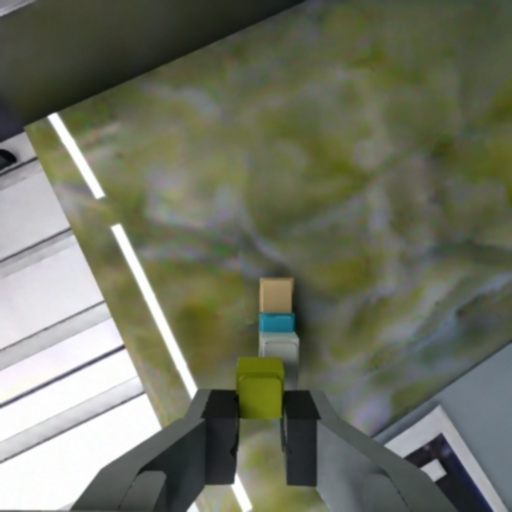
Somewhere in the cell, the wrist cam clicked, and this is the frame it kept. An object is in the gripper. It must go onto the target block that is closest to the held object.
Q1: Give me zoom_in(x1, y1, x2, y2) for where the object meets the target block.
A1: zoom_in(200, 310, 340, 450)
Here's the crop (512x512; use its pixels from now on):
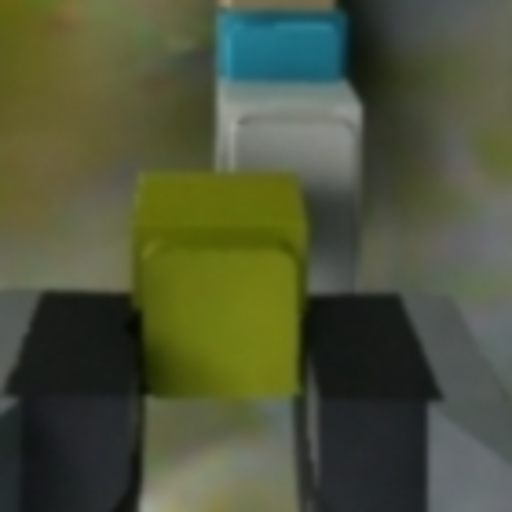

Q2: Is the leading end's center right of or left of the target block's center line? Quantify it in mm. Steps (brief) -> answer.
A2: Leading end at [218, 247], target block at [292, 221]
Gap along the axis ≈ 5.5 mm
Pushed straight on, it lands at [217, 220]
Its miss has a component of 74.1 px left
Scale that way ≈ 9.24 px/mm
Offset = 74.1 / 9.24 = 8.0 mm
Final answer: left, 8.0 mm

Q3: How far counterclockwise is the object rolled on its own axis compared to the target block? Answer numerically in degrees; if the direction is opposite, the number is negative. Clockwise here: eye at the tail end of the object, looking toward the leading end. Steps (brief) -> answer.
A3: Across its leading end, its midline runs from [141, 247] to [296, 246]
Matched to the target block, that would run from [141, 246] to [296, 248]
So it's rolled about 1° counterclockwise
Final answer: 1

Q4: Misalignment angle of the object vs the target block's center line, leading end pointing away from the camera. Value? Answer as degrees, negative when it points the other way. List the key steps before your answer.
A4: Leading end at [218, 247]
10 mm back along its center line: [220, 314]
If it were straight, that would be at [221, 304]
The difference has a component of 9.4 px away from the camera
At about 11.46 px/mm, that's 9.4 / 11.46 = 0.8 mm
Its tail end leans asin(0.8 / 10) = 5° that way, so its leading end points towards the camera
Final answer: -5

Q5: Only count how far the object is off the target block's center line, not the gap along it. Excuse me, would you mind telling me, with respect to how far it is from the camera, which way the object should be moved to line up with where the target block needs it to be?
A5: Farther from the camera
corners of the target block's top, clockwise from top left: [230, 119], [356, 120], [355, 324], [228, 323]
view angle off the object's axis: 32°
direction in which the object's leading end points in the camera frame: [0.00, -0.05, 1.00]
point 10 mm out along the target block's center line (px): [304, 272]
